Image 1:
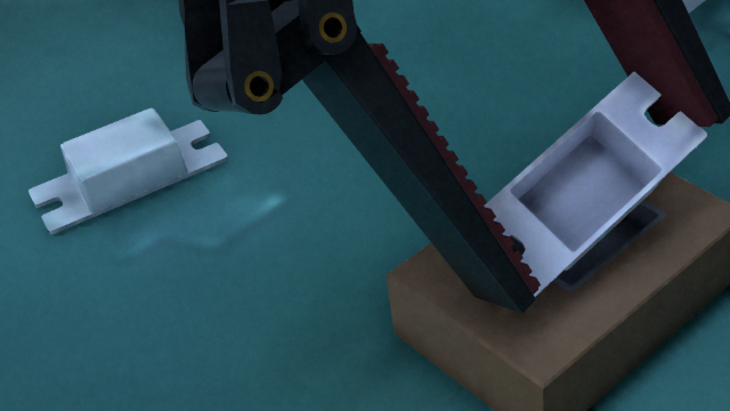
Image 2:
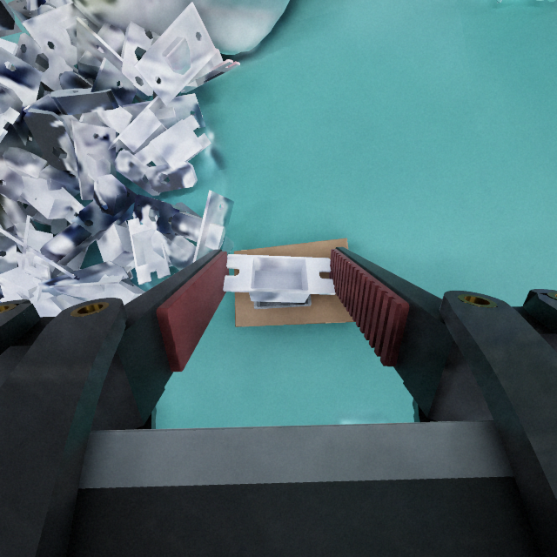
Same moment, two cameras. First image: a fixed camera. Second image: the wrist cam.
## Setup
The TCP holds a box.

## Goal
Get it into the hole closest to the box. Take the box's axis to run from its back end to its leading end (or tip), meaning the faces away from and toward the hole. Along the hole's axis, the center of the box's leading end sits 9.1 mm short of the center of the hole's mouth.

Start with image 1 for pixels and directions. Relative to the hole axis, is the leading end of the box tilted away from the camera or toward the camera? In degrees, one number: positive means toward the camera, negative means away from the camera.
-28
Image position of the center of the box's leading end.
[577, 200]
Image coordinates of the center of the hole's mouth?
[579, 227]
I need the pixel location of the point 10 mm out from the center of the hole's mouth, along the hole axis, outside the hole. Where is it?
[579, 198]
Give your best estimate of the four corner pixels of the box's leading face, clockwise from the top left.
[500, 210], [589, 130], [654, 190], [565, 273]
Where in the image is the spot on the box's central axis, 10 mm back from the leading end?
[583, 186]
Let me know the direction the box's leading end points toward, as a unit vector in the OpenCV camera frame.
[0.04, 0.34, 0.94]
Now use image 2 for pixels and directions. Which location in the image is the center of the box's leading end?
[278, 286]
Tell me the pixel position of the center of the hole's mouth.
[280, 286]
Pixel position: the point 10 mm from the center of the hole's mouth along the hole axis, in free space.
[277, 284]
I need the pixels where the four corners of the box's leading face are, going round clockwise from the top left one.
[253, 270], [302, 272], [305, 303], [250, 301]
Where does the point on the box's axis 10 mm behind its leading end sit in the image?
[279, 277]
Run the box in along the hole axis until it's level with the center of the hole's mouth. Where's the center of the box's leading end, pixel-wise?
[280, 287]
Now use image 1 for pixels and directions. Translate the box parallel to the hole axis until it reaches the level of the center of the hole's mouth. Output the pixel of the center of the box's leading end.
[577, 225]
